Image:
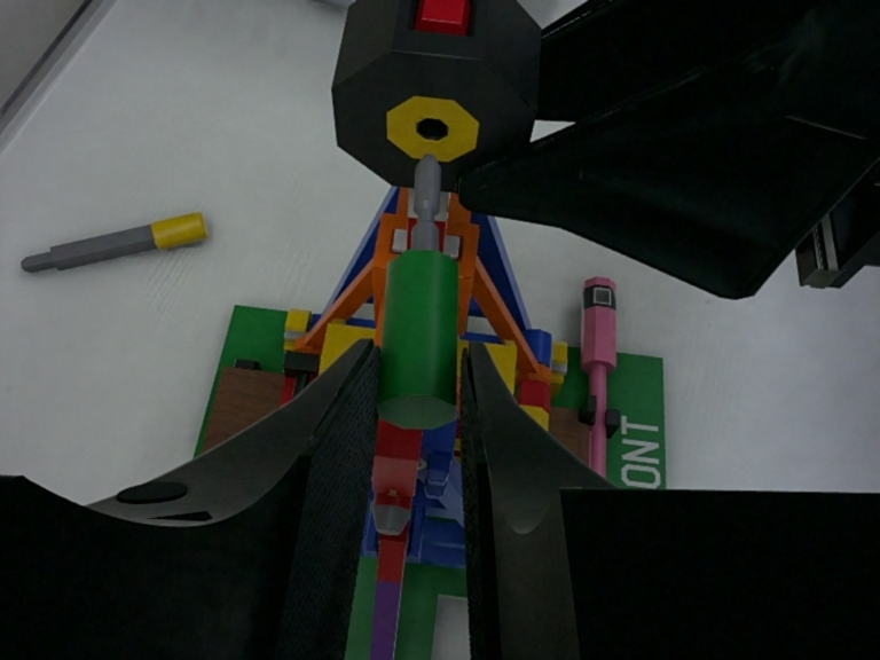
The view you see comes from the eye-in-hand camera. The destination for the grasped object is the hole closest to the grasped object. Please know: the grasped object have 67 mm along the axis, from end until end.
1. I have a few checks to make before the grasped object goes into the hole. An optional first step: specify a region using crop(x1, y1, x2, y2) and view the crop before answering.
crop(340, 70, 510, 240)
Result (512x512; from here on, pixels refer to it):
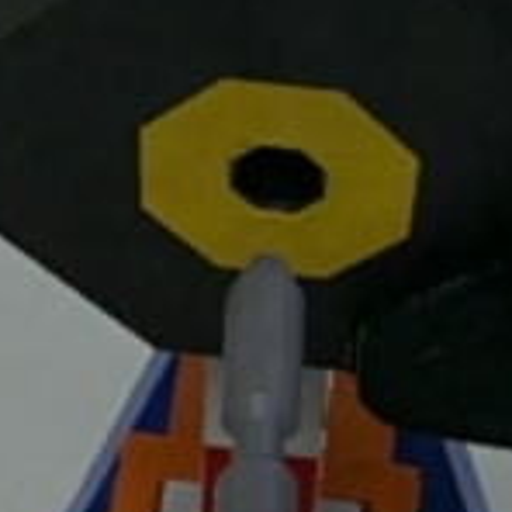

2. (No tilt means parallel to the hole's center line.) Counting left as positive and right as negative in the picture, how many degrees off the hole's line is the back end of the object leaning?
-3°

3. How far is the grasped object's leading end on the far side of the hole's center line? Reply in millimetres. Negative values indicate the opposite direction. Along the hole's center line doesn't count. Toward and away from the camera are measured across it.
-1

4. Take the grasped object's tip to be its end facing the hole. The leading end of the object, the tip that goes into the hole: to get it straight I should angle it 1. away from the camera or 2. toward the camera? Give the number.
2

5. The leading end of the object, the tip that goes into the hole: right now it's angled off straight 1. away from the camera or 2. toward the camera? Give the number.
1

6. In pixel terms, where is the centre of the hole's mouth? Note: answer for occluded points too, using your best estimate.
(277, 182)

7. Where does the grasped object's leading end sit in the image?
(267, 264)

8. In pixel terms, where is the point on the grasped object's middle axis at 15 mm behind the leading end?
(260, 409)

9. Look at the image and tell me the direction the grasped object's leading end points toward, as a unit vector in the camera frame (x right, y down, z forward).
[0.03, -0.85, 0.53]

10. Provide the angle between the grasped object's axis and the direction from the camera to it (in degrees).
45

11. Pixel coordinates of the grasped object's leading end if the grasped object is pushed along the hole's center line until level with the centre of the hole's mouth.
(277, 178)

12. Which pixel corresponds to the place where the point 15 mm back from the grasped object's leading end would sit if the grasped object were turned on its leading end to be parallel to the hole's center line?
(248, 420)
